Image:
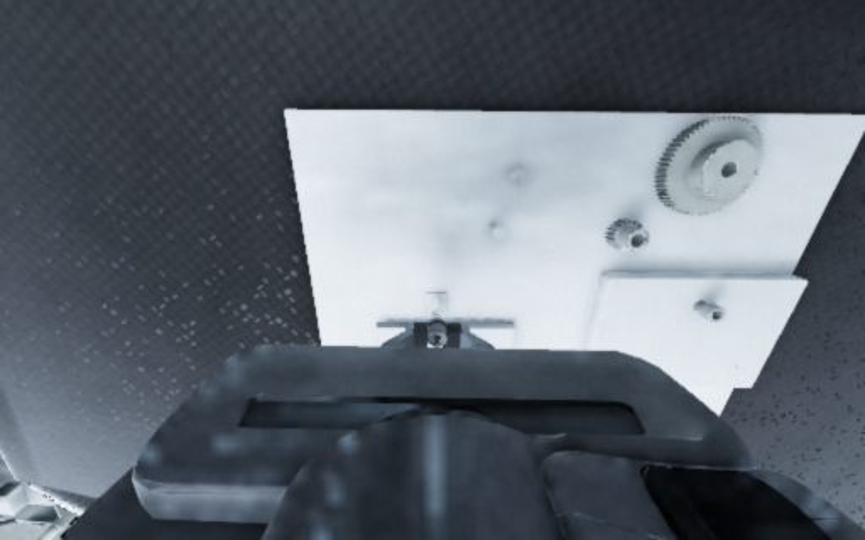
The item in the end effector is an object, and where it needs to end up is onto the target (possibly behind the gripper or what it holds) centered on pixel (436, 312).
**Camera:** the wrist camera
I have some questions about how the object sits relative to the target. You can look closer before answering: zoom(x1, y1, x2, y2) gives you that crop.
zoom(340, 240, 510, 410)
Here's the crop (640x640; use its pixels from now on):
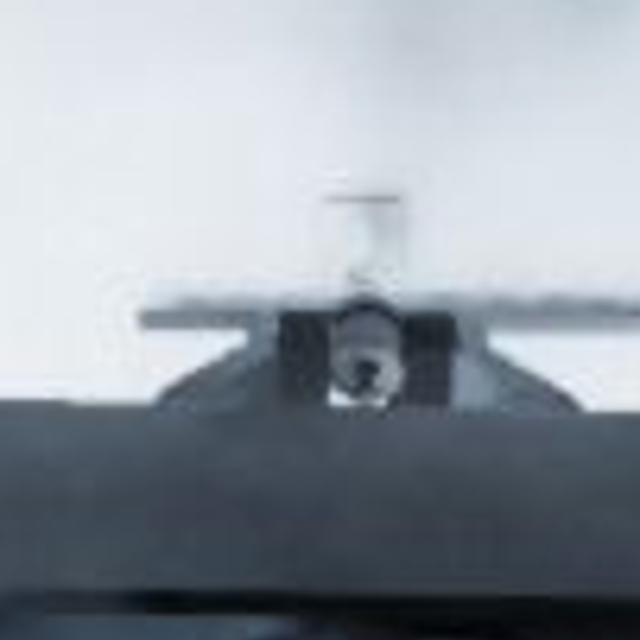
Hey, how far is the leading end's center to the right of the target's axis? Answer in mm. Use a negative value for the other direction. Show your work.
Leading end at (366, 324), target at (363, 272)
Gap along the axis ≈ 19.3 mm
Pushed straight on, it lands at (364, 272)
Its miss has a component of 1.4 px right
Scale that way ≈ 4.84 px/mm
Offset = 1.4 / 4.84 = 0.3 mm
Answer: 0.3
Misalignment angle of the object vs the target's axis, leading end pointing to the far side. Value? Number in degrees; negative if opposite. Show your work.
If it were straight, the object would be seen about 33° from end-on
It's seen about 36° from end-on
Its back end leans 36 - 33 = 3° to the far side, so its leading end points to the near side
Answer: -3
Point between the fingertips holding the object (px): (366, 342)
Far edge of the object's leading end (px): (367, 355)
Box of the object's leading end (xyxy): [327, 291, 405, 355]
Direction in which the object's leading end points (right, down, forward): [0.02, -0.43, 0.90]
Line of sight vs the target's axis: 30°
